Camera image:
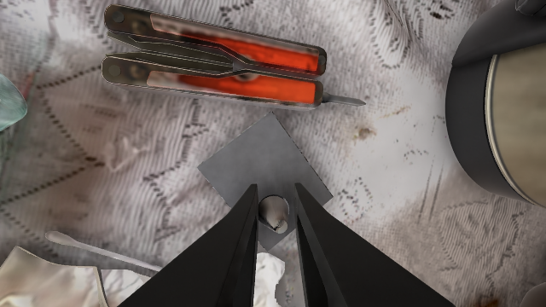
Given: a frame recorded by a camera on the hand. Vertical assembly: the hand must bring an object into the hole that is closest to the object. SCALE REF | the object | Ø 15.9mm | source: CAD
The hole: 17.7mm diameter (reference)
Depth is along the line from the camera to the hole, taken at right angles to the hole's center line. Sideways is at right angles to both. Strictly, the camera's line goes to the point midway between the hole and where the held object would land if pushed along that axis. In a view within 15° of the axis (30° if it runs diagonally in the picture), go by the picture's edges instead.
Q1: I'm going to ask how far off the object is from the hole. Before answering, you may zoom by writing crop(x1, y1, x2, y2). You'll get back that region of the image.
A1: crop(220, 160, 320, 260)
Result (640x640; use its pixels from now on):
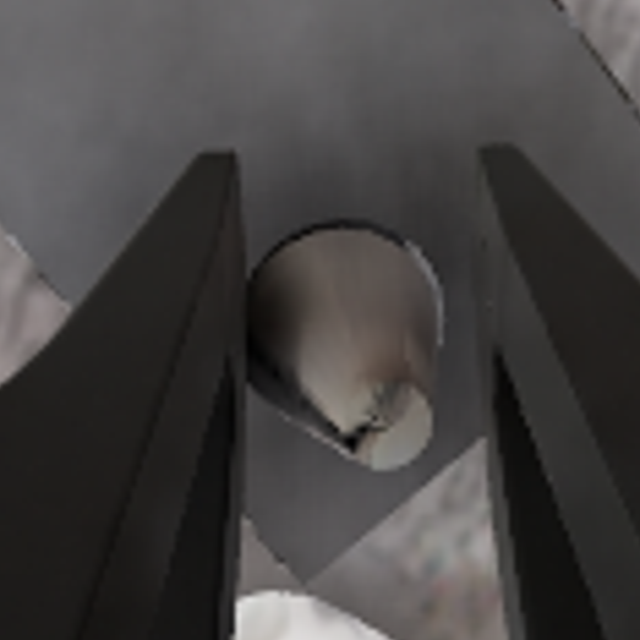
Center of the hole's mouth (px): x=340, y=323
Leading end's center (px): x=337, y=328
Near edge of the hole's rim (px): x=287, y=235
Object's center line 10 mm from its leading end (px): x=364, y=378
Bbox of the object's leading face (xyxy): [235, 228, 437, 427]
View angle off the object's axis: 23°
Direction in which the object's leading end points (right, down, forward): [-0.19, -0.11, 0.97]
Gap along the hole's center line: 8.4 mm
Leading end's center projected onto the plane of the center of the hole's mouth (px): x=318, y=296
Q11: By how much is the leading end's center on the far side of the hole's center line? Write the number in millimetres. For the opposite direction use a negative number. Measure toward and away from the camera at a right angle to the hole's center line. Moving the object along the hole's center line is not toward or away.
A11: -3.1
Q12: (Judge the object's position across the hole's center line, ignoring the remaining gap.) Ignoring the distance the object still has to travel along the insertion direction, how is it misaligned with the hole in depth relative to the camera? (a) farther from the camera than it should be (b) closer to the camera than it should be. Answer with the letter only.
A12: b
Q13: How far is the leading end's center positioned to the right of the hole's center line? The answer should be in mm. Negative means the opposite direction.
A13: -0.4
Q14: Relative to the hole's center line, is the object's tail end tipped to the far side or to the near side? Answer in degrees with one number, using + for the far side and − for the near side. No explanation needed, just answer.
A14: 2
